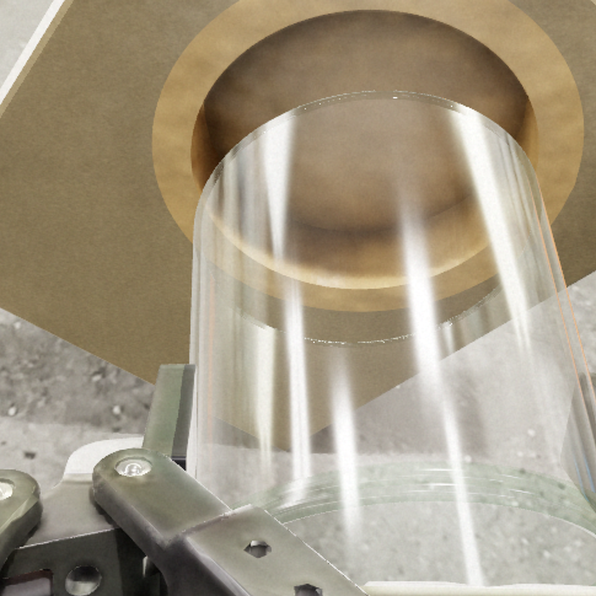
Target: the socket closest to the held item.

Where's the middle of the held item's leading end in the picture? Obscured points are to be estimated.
(363, 235)
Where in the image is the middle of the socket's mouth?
(359, 172)
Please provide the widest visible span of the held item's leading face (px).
347 px
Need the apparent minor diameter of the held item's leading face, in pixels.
252 px
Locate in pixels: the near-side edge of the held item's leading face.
(367, 87)
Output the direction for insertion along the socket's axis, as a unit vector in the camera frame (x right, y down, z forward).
[0.11, -0.78, 0.62]
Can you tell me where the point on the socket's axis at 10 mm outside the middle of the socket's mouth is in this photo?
(359, 199)
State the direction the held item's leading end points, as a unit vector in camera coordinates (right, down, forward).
[0.02, -0.78, 0.62]
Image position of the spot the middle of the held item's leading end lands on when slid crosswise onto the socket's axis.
(358, 211)
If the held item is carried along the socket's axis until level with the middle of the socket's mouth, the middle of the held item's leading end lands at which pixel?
(364, 196)
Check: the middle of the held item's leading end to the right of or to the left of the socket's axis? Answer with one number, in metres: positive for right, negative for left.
0.001
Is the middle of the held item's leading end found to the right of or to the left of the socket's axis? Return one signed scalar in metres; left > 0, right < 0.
-0.001
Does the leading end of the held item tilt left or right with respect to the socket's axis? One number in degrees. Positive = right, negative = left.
-5
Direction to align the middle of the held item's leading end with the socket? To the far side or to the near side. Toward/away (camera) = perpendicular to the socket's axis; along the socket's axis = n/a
Near side
